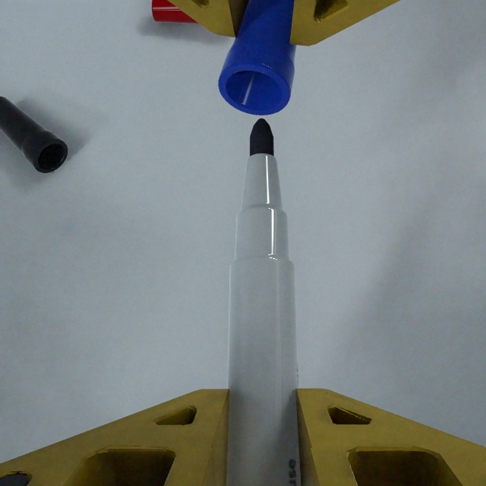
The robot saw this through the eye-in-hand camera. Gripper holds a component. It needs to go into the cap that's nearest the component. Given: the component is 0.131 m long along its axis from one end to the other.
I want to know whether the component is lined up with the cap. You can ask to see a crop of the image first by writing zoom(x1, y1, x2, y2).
zoom(110, 30, 330, 250)
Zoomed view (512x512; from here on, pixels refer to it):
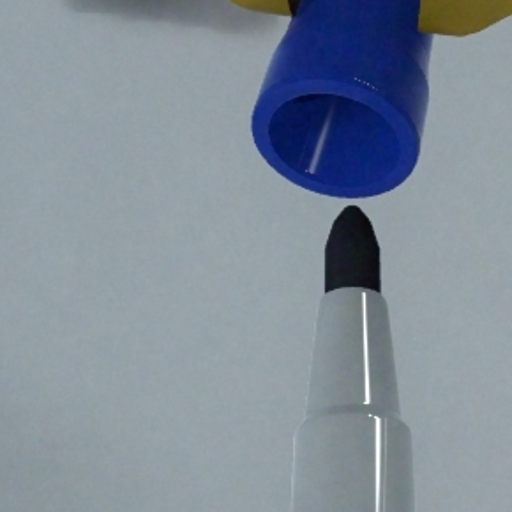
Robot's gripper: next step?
Tilt the component's back end 12° left and 6° closer to the camera, pivoting on its leading end. Shift the component 2.7 mm left and 3.9 mm closer to the camera. Then push it straight in.
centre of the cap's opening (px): (333, 143)
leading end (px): (352, 207)
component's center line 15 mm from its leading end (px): (352, 375)
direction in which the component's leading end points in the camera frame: [0.01, -0.95, 0.32]
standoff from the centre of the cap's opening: 2.7 mm
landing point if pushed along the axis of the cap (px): (358, 182)
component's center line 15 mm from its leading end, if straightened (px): (314, 360)
